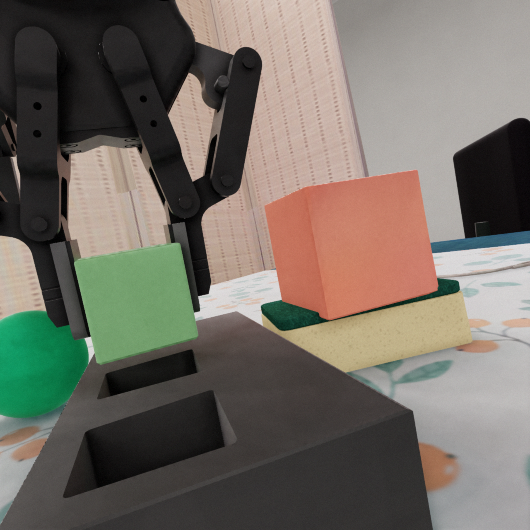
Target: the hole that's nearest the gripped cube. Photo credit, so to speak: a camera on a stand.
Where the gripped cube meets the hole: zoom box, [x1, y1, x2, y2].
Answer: [50, 190, 290, 430]
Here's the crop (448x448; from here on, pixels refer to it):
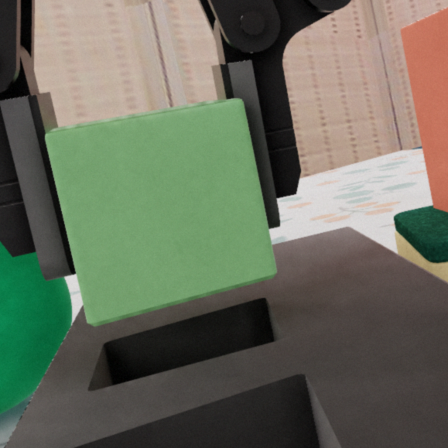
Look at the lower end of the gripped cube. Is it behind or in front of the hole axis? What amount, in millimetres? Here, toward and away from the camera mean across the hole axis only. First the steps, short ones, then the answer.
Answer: Leading end at [177, 282], hole at [188, 338]
Gap along the axis ≈ 12.4 mm
Pushed straight in, it lands at [189, 336]
Its miss has a component of 2.1 px away from the viewer
Scale that way ≈ 1.18 px/mm
Offset = 2.1 / 1.18 = 1.8 mm
Answer: Behind, 1.8 mm
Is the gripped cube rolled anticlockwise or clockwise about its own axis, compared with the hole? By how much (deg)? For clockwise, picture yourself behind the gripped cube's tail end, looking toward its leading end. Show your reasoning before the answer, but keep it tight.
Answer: Across its leading end, its midline runs from [87, 306] to [260, 260]
Matched to the hole, that would run from [87, 303] to [262, 262]
So it's rolled about 6° anticlockwise
Answer: Anticlockwise, 6 degrees
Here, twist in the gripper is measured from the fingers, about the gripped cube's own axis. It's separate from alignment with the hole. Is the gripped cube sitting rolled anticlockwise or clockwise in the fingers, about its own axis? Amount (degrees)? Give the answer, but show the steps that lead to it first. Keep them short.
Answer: Across its leading end, its midline runs from [87, 306] to [260, 260]
Square in the fingers, that would run from [87, 304] to [262, 261]
So it's rolled about 5° anticlockwise
Answer: Anticlockwise, 5 degrees
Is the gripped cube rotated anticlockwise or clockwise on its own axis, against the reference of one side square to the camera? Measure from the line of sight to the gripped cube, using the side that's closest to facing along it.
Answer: Anticlockwise
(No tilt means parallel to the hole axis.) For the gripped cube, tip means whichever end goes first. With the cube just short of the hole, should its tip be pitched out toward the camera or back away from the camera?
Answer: Out toward the camera
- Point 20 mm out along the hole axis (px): [170, 250]
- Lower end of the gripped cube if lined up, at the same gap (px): [177, 284]
